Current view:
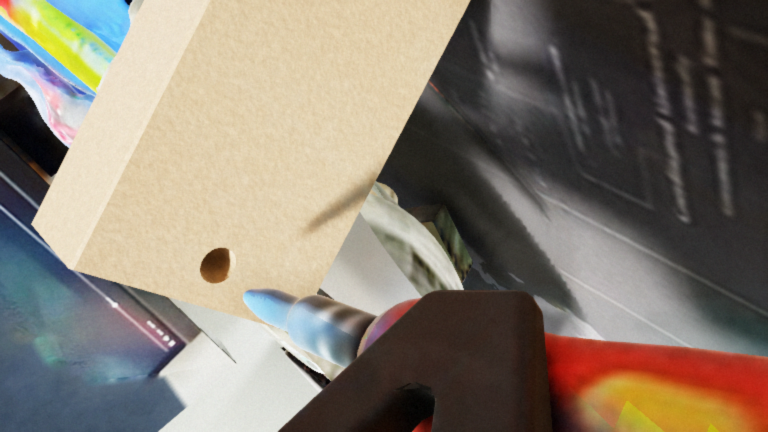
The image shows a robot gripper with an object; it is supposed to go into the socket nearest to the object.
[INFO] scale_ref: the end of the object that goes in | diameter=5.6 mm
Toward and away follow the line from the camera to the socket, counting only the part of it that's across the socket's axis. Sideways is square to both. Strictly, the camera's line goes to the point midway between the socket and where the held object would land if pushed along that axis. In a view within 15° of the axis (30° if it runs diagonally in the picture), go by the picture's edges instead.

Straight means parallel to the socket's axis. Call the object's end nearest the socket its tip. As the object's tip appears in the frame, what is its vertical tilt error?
Tip tilted down
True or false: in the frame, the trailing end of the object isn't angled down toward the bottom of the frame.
True
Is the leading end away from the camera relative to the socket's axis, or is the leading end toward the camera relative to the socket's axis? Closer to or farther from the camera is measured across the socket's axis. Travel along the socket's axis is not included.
away
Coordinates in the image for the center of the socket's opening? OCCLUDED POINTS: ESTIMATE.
(218, 265)
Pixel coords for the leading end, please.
(246, 295)
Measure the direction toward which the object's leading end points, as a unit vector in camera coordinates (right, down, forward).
[-0.70, -0.17, 0.70]
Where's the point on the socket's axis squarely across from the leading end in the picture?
(235, 280)
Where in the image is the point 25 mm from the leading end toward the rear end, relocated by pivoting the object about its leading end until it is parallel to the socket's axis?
(334, 371)
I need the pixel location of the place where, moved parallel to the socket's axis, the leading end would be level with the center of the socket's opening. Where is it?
(229, 280)
